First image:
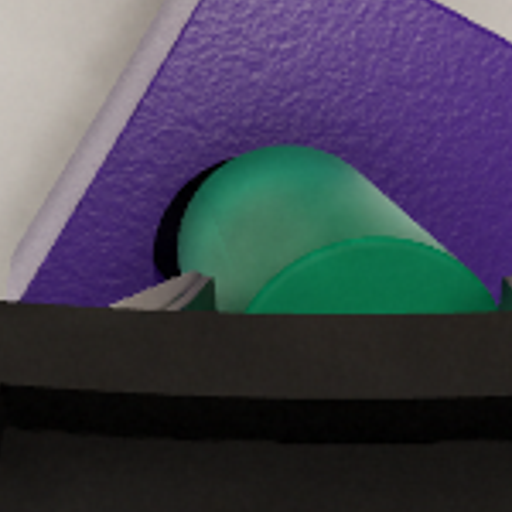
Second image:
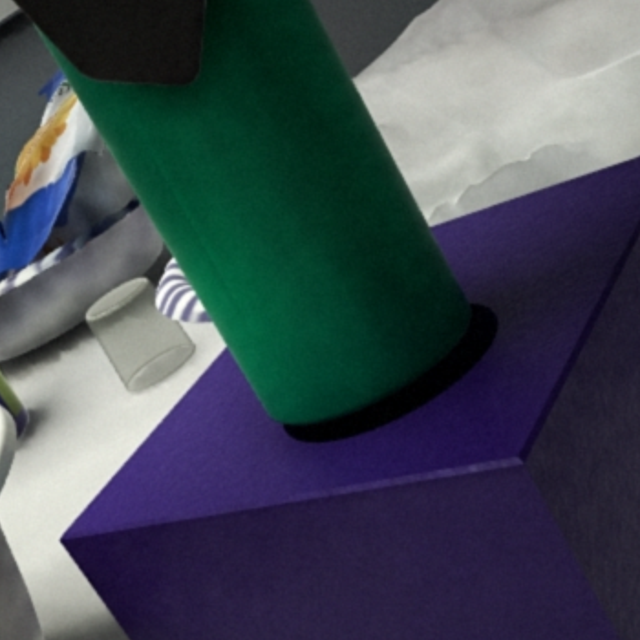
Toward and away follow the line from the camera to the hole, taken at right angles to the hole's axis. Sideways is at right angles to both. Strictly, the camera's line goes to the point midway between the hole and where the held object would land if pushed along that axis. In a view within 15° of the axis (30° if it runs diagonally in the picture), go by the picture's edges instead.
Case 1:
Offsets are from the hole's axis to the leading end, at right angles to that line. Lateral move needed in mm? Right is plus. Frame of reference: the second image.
1.5 mm
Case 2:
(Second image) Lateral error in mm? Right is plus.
-1.5 mm
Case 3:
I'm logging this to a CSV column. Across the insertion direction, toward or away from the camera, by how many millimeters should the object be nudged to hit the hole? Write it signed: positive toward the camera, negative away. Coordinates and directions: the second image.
3.0
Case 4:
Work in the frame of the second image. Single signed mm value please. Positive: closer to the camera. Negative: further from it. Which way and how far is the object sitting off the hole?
-3.0
